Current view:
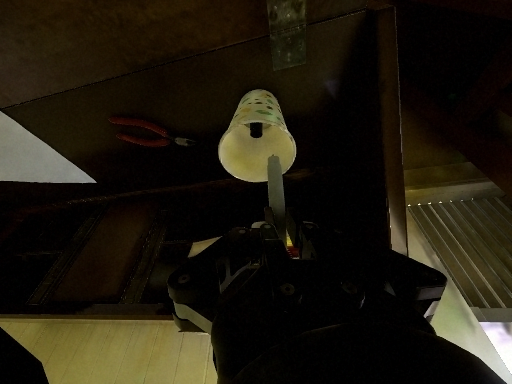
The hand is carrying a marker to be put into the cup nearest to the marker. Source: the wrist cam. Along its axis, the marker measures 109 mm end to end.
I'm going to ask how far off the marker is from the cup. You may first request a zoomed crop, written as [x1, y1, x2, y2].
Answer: [170, 60, 360, 250]
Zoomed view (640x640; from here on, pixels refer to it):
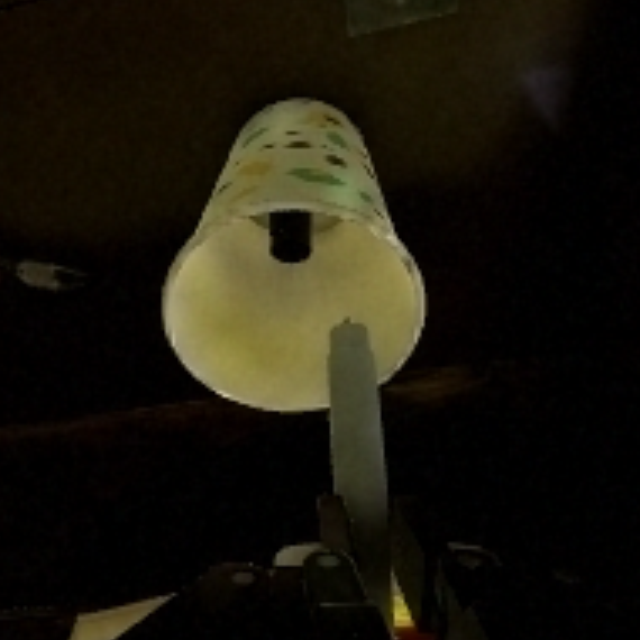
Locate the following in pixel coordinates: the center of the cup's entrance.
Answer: (293, 324)
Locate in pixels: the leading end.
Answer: (347, 318)
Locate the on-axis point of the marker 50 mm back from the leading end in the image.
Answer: (357, 454)
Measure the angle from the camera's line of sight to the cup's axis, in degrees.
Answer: 39.7°
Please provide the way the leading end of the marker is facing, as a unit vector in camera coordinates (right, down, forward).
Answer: [-0.02, -0.91, 0.41]
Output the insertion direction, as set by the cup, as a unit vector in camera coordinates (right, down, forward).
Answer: [0.02, -0.78, 0.63]
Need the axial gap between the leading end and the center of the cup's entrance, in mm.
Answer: 0 mm
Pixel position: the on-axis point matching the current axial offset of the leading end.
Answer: (293, 325)
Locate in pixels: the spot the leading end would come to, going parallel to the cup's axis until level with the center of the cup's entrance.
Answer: (347, 318)
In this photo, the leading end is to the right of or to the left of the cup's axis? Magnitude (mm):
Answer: right, 18 mm
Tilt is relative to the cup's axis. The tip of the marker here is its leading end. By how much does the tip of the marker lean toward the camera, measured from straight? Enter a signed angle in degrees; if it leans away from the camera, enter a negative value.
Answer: 14.4°
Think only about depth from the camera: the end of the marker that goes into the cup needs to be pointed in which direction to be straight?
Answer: Away from the camera
